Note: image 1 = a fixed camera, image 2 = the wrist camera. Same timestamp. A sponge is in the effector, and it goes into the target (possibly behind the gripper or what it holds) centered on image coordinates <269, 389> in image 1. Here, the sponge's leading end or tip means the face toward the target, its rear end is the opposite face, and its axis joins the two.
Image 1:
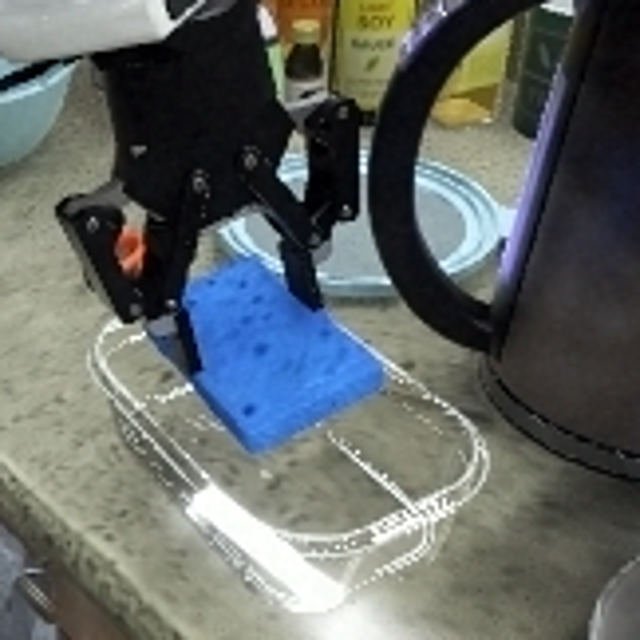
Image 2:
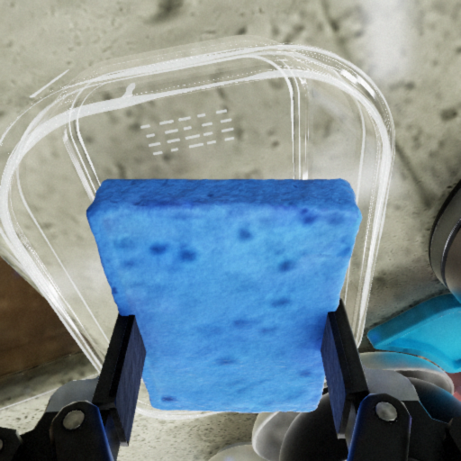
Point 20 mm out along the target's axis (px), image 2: (235, 350)
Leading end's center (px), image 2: (231, 304)
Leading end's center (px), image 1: (254, 356)
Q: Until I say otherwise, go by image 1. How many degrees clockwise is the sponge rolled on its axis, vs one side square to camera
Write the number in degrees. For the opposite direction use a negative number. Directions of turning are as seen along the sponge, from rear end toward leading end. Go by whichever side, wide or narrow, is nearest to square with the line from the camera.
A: -22.8
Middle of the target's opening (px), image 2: (226, 307)
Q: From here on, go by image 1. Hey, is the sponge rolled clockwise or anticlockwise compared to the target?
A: Clockwise
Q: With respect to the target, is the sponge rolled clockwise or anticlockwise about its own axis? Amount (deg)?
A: 5.1° clockwise
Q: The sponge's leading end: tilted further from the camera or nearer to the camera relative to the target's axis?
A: Further
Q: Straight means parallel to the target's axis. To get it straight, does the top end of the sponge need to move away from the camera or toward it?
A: Away
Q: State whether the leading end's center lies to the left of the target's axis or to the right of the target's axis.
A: Left
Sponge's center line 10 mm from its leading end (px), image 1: (251, 341)
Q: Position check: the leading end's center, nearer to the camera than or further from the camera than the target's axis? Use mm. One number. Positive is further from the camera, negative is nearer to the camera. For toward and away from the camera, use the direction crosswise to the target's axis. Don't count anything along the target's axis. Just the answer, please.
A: 12.8
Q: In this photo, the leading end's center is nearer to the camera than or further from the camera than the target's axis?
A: Further
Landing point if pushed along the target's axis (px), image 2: (226, 283)
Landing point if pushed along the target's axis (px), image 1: (254, 372)
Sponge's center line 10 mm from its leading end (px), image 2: (230, 326)
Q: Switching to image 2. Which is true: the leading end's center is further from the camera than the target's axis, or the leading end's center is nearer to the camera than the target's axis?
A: Nearer
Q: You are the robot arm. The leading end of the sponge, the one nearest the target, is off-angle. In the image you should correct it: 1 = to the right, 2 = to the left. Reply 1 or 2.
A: 2
